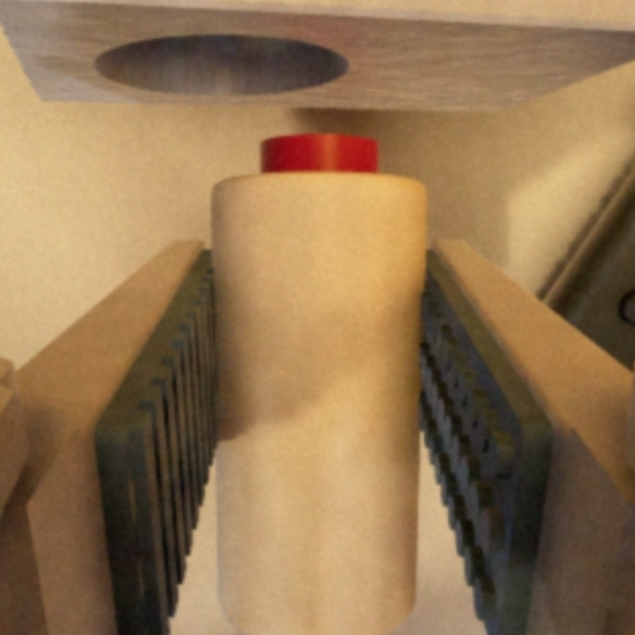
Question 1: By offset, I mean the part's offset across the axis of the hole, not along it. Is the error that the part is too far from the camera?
Yes
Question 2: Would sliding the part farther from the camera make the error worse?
Yes
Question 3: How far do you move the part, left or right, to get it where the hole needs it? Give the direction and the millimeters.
10.3 mm left
